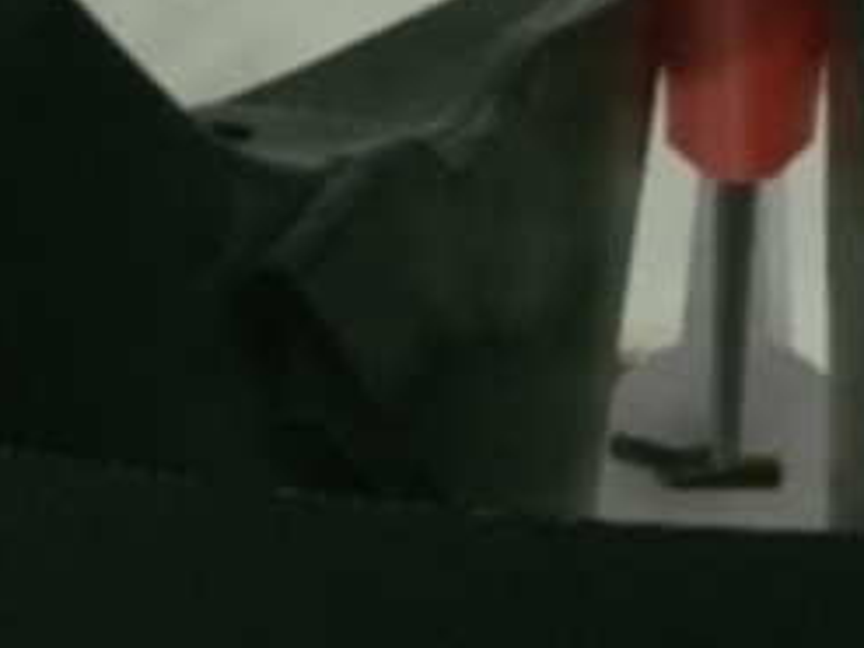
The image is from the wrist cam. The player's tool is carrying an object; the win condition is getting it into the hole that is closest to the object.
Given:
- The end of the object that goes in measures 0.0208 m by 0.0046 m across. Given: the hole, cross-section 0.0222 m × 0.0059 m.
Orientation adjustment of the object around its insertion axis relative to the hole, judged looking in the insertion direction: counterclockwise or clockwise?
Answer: clockwise

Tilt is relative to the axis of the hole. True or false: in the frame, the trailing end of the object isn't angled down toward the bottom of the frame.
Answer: True

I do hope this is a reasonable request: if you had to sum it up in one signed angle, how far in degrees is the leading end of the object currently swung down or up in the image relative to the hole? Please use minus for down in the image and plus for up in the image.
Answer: -8°

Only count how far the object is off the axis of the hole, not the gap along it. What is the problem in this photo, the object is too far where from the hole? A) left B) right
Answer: A

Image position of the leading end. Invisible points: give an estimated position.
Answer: [676, 469]

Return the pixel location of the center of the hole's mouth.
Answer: [717, 473]

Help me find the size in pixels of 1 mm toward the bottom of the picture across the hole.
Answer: 5.6

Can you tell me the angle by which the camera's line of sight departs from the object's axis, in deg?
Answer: 18

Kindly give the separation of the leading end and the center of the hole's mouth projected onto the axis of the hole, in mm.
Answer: 15

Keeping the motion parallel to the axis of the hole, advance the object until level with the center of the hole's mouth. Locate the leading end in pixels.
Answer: [701, 484]
